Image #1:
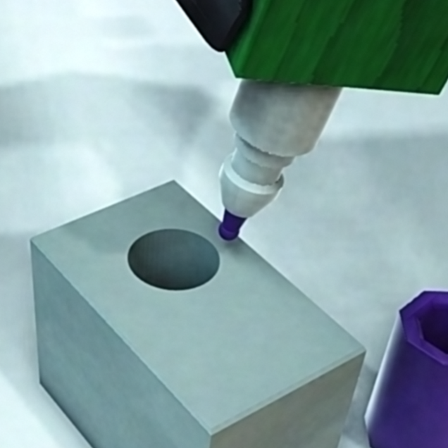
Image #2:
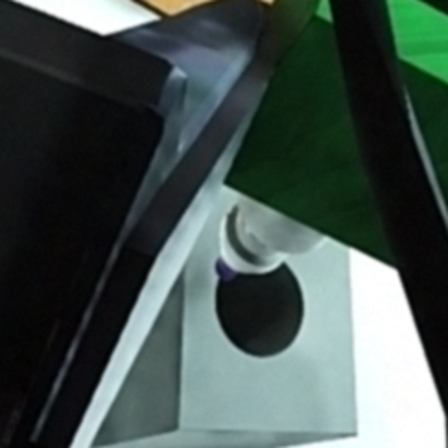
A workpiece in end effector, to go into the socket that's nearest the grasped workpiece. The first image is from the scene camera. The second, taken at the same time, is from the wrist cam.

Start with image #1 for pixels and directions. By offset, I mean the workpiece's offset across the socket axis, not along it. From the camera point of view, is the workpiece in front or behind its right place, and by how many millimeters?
Behind, 3 mm
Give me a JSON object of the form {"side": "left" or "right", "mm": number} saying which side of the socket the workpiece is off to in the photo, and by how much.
{"side": "right", "mm": 8}
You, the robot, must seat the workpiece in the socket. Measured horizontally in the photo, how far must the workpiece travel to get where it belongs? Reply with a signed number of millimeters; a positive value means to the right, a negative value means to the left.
-8 mm
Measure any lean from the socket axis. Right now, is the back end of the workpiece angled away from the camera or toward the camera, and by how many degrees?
Toward the camera, 2 degrees
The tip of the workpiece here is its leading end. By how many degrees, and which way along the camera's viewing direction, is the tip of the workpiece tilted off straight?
2° away from the camera
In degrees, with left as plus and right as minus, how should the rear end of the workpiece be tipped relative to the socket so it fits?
+12°
